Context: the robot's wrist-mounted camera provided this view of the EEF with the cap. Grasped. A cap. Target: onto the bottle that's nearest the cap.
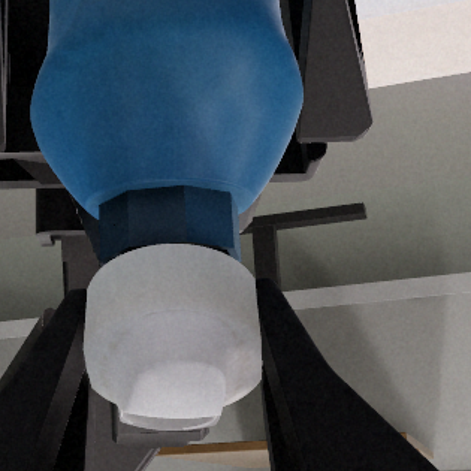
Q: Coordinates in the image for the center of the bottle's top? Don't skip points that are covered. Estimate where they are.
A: (171, 261)
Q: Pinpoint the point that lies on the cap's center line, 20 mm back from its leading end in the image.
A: (174, 395)
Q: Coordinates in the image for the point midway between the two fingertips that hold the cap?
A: (172, 308)
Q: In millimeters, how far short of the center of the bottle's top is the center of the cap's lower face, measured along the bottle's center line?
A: 7.6 mm
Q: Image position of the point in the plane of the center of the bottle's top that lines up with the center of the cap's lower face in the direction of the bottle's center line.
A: (170, 260)
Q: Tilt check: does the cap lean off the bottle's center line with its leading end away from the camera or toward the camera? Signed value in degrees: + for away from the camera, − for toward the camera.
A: +26
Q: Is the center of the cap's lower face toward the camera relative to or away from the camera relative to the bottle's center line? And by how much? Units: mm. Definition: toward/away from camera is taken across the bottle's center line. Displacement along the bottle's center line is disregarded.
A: toward, 0.4 mm
